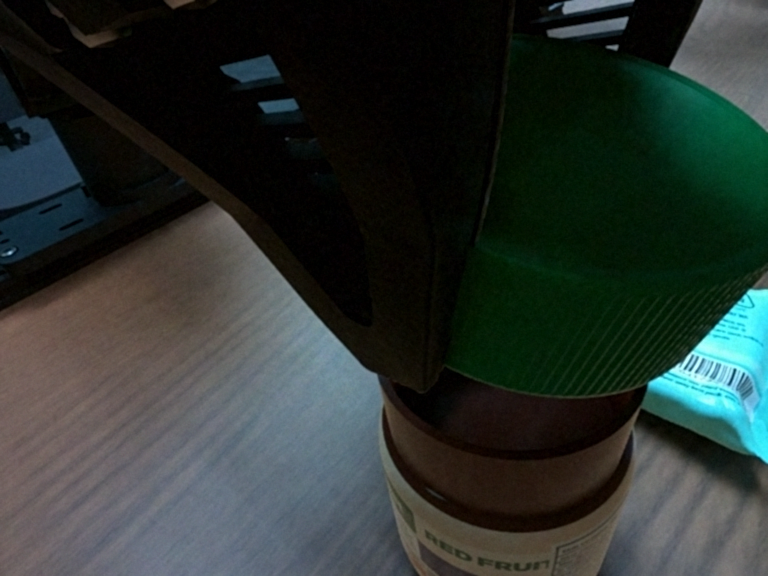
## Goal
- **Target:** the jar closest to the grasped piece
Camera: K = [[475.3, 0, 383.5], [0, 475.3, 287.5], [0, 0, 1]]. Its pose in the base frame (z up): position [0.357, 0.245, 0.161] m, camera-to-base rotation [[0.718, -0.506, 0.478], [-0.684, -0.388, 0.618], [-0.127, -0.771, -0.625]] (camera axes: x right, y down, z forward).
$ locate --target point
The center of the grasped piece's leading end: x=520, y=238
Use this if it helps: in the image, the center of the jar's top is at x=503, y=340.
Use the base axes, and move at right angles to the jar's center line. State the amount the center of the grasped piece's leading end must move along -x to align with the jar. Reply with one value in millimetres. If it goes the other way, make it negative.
3.5

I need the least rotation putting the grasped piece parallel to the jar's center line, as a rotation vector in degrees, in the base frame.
[-15, 0, 0]

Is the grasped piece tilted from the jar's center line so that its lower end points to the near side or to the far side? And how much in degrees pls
8° to the far side

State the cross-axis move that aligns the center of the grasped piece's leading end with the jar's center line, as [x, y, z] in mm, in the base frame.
[-3.5, 0.7, 0.0]

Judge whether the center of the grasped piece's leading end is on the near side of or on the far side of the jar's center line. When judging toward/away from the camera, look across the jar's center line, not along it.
Far side

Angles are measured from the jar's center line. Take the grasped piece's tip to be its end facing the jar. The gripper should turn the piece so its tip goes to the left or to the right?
So the tip goes to the right.

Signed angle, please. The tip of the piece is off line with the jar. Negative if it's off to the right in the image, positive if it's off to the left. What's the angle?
13°

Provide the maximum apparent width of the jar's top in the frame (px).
274

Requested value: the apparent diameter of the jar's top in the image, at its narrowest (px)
194

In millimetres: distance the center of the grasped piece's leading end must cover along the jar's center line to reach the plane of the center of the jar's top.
25.8 mm

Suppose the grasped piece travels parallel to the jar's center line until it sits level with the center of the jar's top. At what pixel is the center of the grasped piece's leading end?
x=514, y=333

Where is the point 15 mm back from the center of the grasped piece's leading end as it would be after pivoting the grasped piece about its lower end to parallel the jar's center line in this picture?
x=525, y=165

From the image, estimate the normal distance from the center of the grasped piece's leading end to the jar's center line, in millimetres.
3.5
